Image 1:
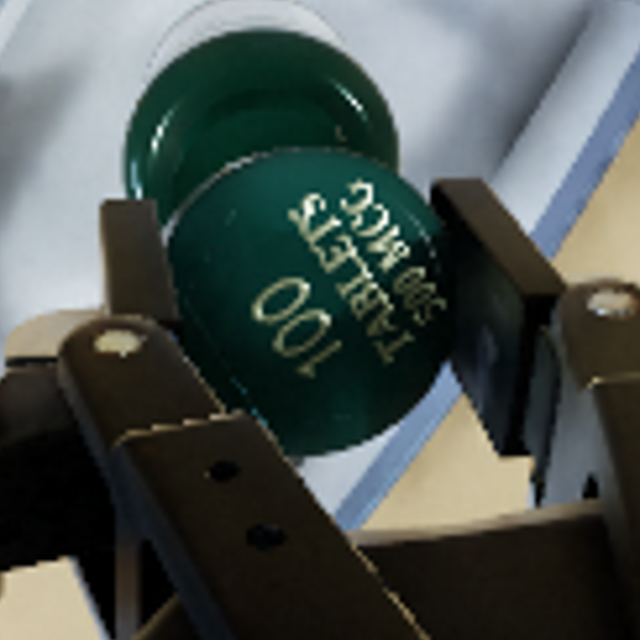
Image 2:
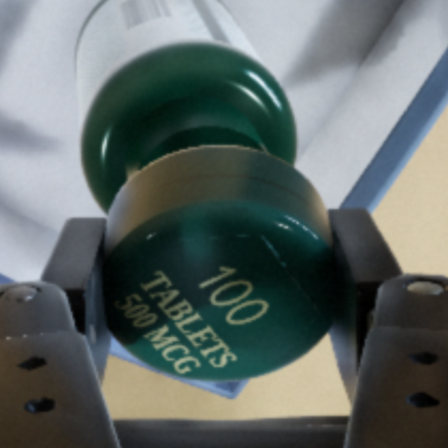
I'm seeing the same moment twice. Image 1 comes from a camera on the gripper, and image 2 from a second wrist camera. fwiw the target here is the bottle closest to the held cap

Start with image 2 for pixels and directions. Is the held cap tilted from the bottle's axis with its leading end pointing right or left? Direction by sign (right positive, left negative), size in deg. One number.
+10
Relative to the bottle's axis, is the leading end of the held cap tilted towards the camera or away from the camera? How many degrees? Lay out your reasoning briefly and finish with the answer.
Leading end at [216, 235]
10 mm back along its center line: [218, 273]
If it were straight, that would be at [225, 261]
The difference has a component of 9.6 px away from the camera
At about 5.19 px/mm, that's 9.6 / 5.19 = 1.8 mm
Its rear end leans asin(1.8 / 10) = 10° that way, so its leading end points towards the camera
Answer: Towards, 10 degrees
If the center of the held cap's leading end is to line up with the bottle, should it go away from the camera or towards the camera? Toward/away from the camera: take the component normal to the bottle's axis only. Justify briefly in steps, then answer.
Image 2: leading end at [216, 235], bottle at [205, 196]
Image 1: leading end at [289, 293], bottle at [267, 203]
Let g be the gap along the axis, d the offset away from image 2's camera, and s the offset to the right in image 2
s ≈ -0.4 mm
In image 2 it looks 7.1 mm out along the axis: 0.43 g + 0.9 d = 7.1
In image 1 it looks 12.8 mm out along the axis: 0.25 g - 0.96 d + 0.13 s = 12.8
Solving: g = 28.8 mm, d = -5.9 mm
Answer: Away
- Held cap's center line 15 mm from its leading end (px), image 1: [308, 303]
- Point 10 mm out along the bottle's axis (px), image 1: [270, 219]
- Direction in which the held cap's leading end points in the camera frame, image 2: [0.01, -0.62, 0.78]
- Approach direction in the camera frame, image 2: [-0.10, -0.42, 0.90]
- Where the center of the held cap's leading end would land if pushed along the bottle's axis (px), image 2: [195, 172]
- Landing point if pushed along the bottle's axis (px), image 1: [279, 237]
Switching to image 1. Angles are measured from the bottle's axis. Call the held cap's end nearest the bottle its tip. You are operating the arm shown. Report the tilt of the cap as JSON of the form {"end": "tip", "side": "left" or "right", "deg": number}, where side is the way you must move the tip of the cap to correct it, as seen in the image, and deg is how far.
{"end": "tip", "side": "right", "deg": 9}
